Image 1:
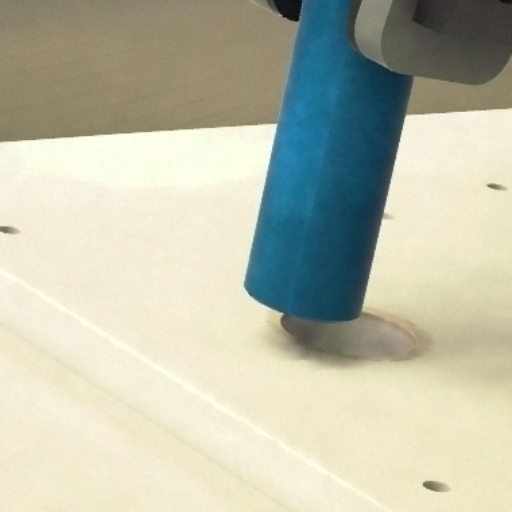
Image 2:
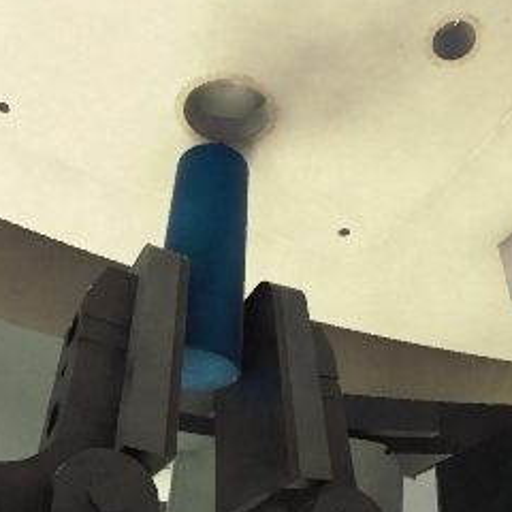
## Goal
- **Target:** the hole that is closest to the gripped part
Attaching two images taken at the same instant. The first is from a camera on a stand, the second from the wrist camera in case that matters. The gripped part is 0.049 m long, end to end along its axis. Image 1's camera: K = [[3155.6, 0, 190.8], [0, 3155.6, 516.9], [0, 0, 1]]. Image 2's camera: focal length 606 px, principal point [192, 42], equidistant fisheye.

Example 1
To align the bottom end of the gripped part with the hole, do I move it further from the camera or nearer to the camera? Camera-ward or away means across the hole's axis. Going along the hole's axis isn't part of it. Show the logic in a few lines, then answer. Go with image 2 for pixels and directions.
Image 2: leading end at [213, 169], hole at [226, 113]
Image 1: leading end at [301, 304], hole at [348, 330]
Let g be the gap along the axis, d the offset away from image 2's camera, and s the offset to the right in image 2
s ≈ -1.6 mm
In image 2 it looks 12.4 mm out along the axis: 0.67 g + 0.74 d + 0.01 s = 12.4
In image 1 it looks 2.2 mm out along the axis: 0.95 g - 0.29 d - 0.15 s = 2.2
Solving: g = 5.6 mm, d = 11.7 mm
So: nearer
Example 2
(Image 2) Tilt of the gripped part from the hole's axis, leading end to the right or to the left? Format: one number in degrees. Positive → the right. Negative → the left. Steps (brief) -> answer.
Leading end at [213, 169]
30 mm back along its center line: [202, 280]
If it were straight, that would be at [199, 286]
The difference has a component of 2.3 px to the right
At about 5.5 px/mm, that's 2.3 / 5.5 = 0.4 mm
Its rear end leans asin(0.4 / 30) = 1° that way, so its leading end points to the left
So: -1
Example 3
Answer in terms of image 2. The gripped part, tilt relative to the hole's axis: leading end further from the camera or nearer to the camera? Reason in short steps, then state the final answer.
If it were straight, the gripped part would be seen about 47° from end-on
It's seen about 43° from end-on
Its rear end leans 47 - 43 = 4° nearer to the camera, so its leading end points further from the camera
So: further
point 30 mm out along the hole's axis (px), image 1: [388, 109]
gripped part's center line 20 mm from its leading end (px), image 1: [334, 153]
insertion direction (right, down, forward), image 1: [-0.15, 0.91, 0.39]
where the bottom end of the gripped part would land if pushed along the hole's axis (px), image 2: [215, 150]
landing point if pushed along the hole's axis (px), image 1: [293, 345]
